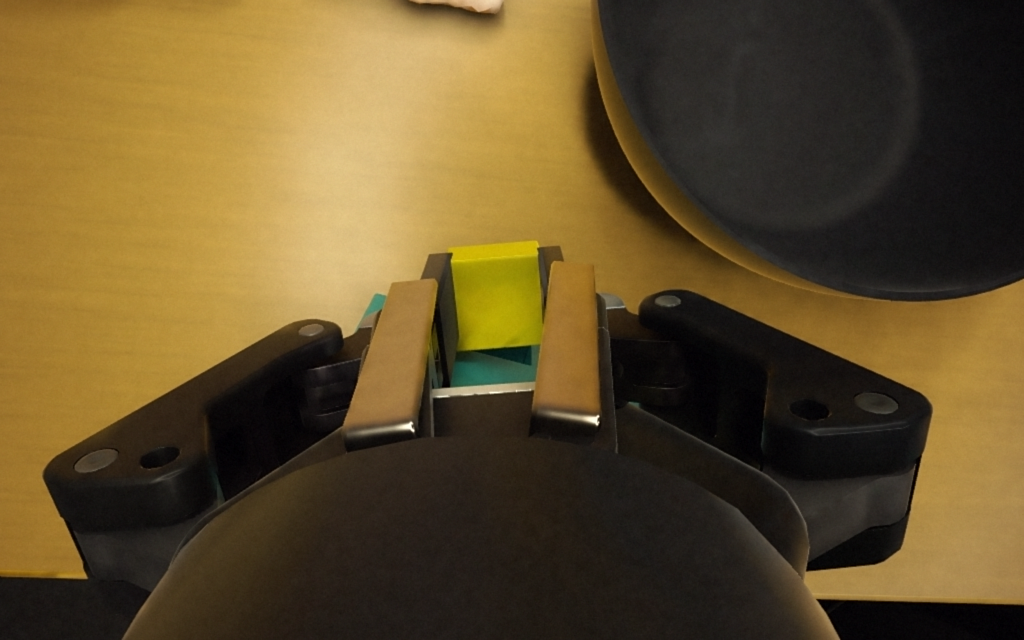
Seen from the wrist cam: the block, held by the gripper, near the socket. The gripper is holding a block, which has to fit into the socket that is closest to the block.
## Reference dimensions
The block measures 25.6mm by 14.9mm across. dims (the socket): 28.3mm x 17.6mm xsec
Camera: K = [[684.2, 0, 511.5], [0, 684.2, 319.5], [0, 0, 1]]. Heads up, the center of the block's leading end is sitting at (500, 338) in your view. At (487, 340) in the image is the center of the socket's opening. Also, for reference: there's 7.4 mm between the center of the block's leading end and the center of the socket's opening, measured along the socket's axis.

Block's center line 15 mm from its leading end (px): (495, 288)
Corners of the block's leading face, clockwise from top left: (457, 332), (543, 325), (546, 344), (454, 352)
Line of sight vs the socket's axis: 64°
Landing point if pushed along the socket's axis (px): (493, 360)
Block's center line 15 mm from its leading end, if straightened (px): (514, 291)
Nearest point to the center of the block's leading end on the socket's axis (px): (493, 319)

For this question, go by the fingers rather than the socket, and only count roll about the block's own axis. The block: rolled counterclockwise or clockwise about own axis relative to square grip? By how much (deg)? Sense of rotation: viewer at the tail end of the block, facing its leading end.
1° counterclockwise

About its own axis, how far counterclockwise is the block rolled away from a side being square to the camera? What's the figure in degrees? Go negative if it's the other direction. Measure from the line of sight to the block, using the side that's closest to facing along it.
-2

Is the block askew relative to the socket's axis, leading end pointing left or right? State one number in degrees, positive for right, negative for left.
20

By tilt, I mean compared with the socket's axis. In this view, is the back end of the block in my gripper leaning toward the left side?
Yes

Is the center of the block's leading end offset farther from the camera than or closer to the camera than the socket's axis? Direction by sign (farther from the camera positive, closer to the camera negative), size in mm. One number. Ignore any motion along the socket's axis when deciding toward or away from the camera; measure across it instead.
-11.0

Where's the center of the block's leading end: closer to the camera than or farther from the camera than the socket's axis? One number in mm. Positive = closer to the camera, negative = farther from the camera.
11.0

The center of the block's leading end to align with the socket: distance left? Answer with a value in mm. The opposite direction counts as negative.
3.6
